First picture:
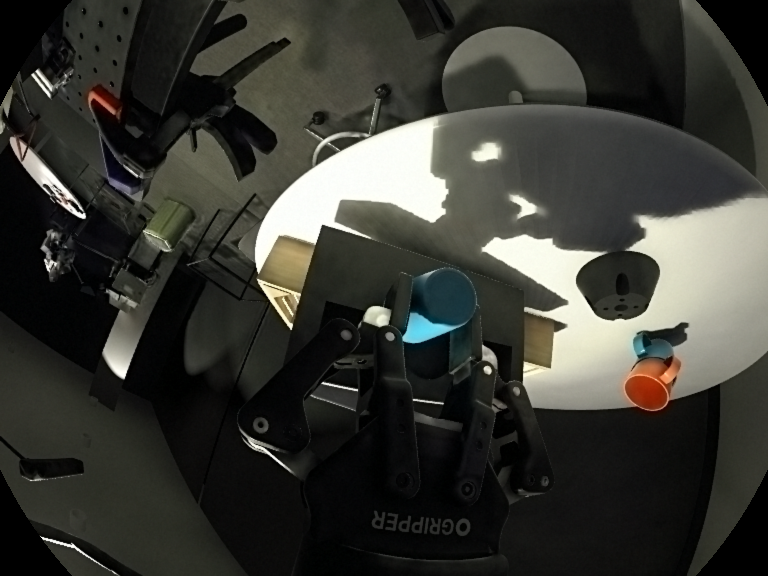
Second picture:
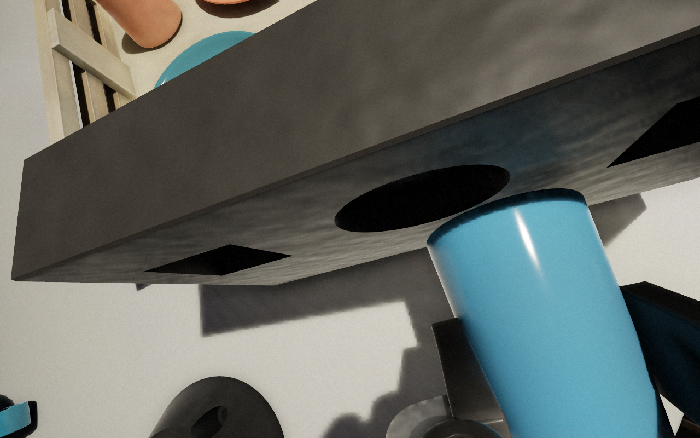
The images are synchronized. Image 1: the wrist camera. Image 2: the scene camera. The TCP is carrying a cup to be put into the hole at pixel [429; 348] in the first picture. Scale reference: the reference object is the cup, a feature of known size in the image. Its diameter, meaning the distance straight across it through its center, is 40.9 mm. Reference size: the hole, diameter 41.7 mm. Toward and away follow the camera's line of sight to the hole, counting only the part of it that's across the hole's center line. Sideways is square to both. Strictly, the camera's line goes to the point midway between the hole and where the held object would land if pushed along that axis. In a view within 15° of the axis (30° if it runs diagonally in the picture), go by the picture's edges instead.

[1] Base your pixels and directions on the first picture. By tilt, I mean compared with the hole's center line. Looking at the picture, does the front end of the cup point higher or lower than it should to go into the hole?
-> higher
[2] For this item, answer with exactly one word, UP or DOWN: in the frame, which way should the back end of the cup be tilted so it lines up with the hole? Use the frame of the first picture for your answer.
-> UP
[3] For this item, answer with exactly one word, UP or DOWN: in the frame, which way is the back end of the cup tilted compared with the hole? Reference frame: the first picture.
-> DOWN
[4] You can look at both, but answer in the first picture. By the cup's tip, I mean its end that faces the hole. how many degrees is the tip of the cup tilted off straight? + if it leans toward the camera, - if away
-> -6°
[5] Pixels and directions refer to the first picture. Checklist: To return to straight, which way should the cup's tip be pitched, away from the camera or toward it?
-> The tip should be pitched 6° toward the camera.
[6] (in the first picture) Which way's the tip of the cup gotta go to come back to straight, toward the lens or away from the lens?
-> Toward
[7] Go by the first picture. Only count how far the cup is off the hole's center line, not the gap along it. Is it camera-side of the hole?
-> Yes.
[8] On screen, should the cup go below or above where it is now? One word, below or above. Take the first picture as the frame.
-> below
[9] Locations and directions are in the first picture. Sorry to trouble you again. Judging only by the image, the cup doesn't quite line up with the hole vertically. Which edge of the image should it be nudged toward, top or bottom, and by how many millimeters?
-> Bottom, 26.8 mm
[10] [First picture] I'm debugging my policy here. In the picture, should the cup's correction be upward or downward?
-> Downward
